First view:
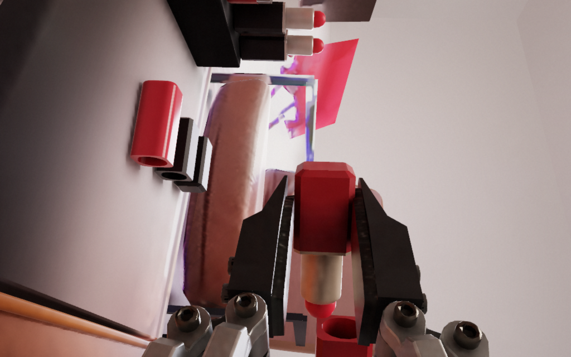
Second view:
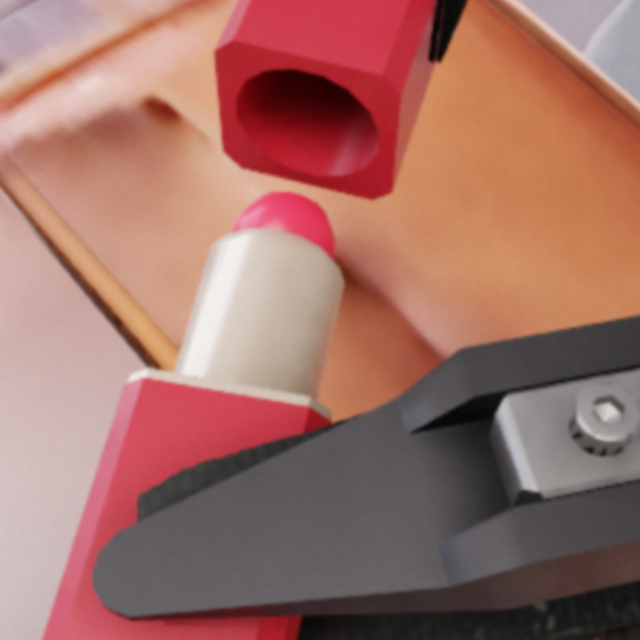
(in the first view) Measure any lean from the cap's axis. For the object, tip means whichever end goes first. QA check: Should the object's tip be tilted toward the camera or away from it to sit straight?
The tip should be tilted 5° toward the camera.
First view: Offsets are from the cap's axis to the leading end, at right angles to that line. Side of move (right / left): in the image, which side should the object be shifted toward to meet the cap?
Right
